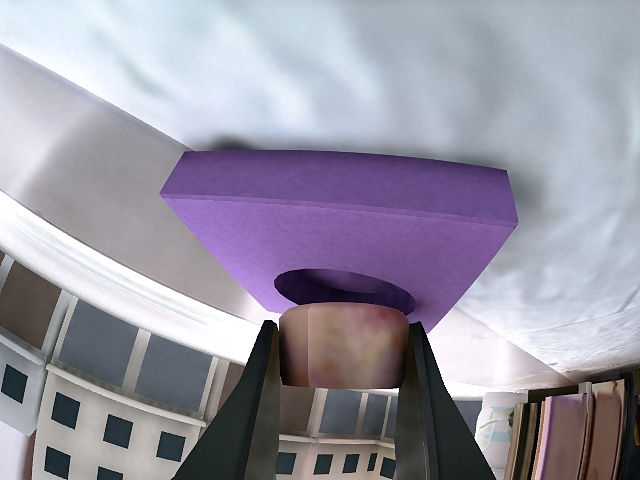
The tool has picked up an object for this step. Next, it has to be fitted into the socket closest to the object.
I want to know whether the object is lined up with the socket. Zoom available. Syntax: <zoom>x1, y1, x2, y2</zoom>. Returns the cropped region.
<zoom>200, 200, 430, 430</zoom>
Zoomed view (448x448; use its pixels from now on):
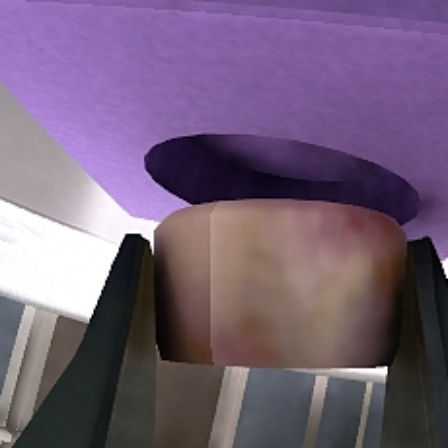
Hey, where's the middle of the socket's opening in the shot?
(280, 194)
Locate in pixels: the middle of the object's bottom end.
(280, 231)
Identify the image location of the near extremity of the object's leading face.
(288, 197)
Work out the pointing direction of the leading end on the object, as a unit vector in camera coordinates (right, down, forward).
[0.05, -0.88, 0.47]
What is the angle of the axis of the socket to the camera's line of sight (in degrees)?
72
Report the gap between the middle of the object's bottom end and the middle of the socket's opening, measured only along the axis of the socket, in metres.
0.0051
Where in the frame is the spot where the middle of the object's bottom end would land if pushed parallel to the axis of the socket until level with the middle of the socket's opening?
(284, 210)
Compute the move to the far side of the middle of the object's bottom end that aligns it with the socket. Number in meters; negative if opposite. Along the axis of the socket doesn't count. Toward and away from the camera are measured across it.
-0.0105
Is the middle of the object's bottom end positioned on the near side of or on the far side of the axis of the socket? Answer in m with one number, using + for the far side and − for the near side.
0.0105
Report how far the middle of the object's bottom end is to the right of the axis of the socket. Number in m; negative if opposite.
0.0014
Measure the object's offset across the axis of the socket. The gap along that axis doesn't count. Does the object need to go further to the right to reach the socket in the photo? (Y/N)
N
